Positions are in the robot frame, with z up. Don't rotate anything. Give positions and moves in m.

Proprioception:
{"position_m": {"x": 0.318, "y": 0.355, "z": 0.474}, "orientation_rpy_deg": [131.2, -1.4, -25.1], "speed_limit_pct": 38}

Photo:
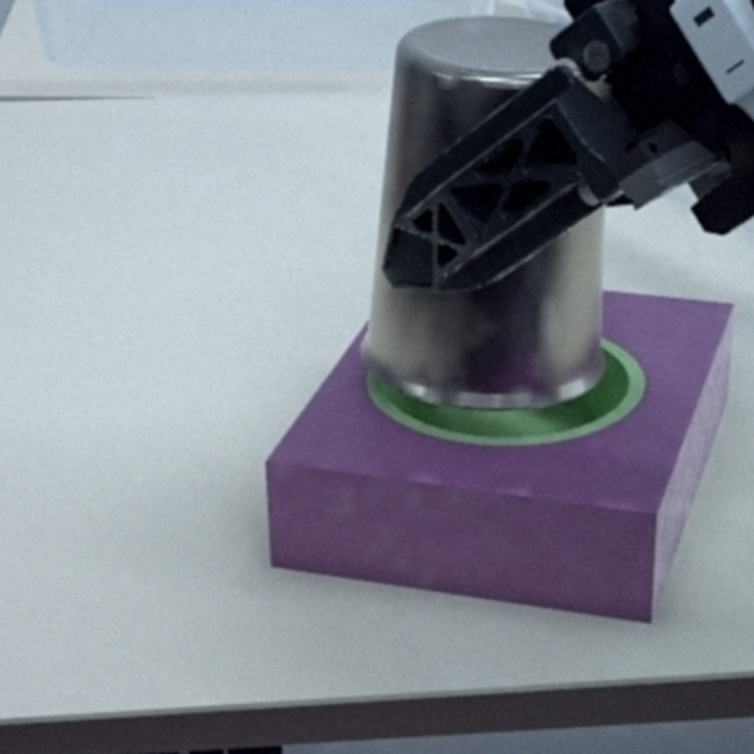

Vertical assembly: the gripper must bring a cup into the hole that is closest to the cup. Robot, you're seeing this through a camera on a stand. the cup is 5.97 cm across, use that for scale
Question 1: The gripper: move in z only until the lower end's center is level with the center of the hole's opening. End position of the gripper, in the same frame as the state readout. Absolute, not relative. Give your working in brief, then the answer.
Now at {"x": 0.318, "y": 0.355, "z": 0.474}
Move by {"x": 0.000, "y": 0.000, "z": -0.006}
x: 0.318 + 0.000 = 0.318
y: 0.355 + 0.000 = 0.355
z: 0.474 - 0.006 = 0.468
Answer: {"x": 0.318, "y": 0.355, "z": 0.468}

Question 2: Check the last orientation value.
[131.2, -1.4, -25.1]

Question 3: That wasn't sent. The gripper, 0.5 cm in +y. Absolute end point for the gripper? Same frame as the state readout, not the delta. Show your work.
Now at {"x": 0.318, "y": 0.355, "z": 0.474}
Move by {"x": 0.000, "y": 0.005, "z": 0.000}
x: 0.318 + 0.000 = 0.318
y: 0.355 + 0.005 = 0.360
z: 0.474 + 0.000 = 0.474
Answer: {"x": 0.318, "y": 0.360, "z": 0.474}
